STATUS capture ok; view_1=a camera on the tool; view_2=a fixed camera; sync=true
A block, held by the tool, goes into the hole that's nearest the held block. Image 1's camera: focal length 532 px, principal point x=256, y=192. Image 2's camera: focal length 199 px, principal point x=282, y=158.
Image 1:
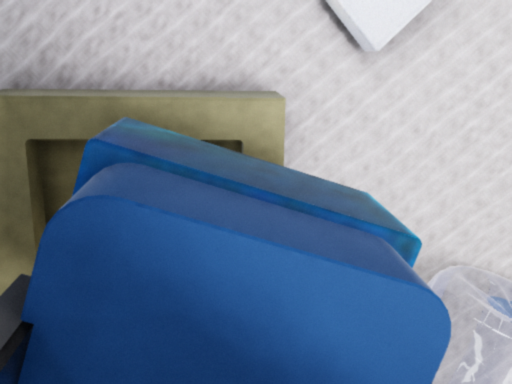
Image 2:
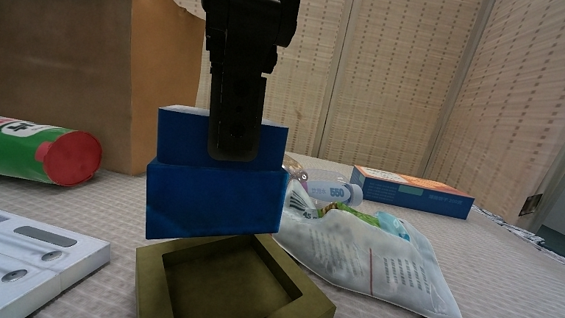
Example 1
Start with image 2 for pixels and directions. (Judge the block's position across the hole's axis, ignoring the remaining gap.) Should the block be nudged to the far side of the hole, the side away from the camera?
No

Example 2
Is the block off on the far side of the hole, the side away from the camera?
Yes

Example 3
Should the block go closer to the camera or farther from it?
Closer

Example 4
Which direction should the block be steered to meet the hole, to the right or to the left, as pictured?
It should be steered to the right.

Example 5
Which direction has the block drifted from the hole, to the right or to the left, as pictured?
It has drifted to the left.

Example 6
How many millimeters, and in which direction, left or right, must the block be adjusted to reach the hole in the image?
13.2 mm, right

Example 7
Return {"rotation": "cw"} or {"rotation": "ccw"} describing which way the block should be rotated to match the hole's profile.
{"rotation": "ccw"}
